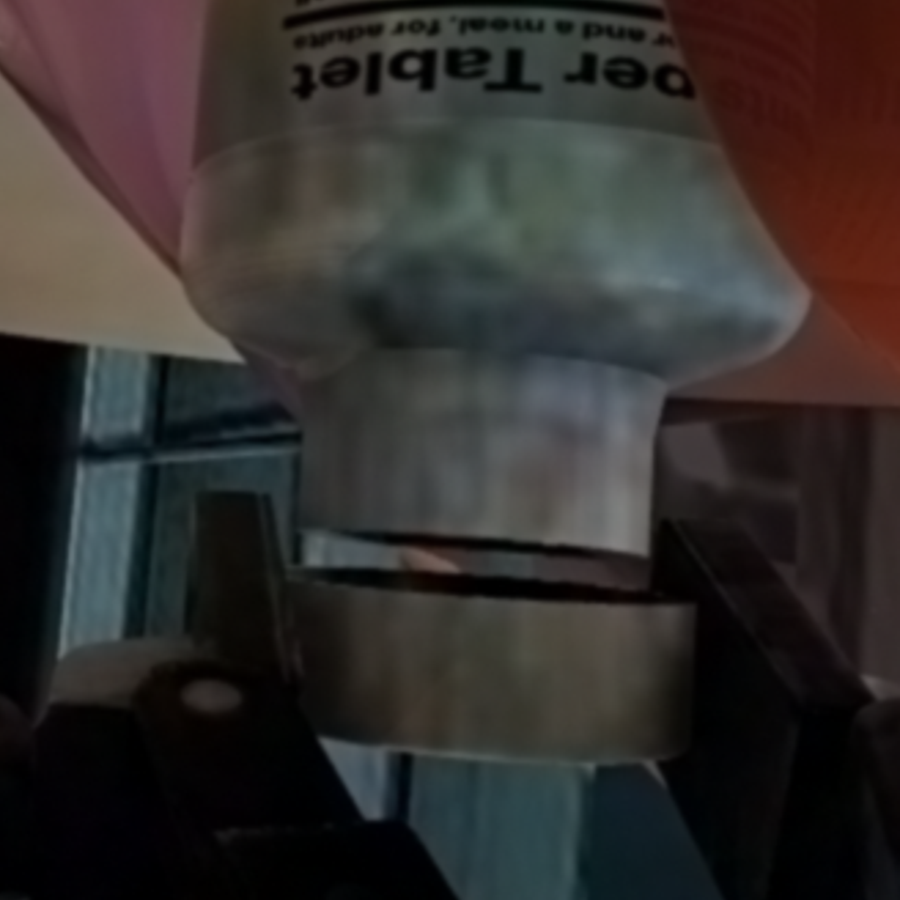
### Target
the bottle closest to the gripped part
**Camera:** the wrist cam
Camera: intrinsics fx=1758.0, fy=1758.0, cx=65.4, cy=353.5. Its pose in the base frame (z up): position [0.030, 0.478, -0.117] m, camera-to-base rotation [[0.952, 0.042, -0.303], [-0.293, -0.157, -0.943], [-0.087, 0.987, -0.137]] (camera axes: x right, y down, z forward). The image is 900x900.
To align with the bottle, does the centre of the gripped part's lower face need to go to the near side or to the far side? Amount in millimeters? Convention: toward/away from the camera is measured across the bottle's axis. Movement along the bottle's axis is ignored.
Hard to tell from this view: probably between 13.0 mm to the near side and 9.0 mm to the far side. I'd look again from closer, or from another side.

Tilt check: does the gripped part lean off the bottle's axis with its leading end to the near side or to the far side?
near side

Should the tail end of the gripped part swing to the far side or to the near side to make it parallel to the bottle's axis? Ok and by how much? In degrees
5° to the near side

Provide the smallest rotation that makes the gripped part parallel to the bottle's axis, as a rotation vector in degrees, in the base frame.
[-5, 0, 0]

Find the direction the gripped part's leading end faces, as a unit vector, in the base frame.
[-0.01, 0.08, -1.00]
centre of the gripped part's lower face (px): [467, 583]
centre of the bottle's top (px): [468, 545]
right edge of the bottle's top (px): [650, 559]
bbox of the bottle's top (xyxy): [298, 528, 647, 560]
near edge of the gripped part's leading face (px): [467, 597]
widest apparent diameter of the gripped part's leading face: 446 px
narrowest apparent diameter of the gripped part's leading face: 25 px
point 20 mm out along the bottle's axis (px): [456, 771]
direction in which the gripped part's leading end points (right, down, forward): [0.06, -1.00, 0.06]
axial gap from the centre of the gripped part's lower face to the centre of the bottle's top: 3.4 mm
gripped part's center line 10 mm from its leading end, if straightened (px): [461, 695]
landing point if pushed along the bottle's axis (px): [470, 546]
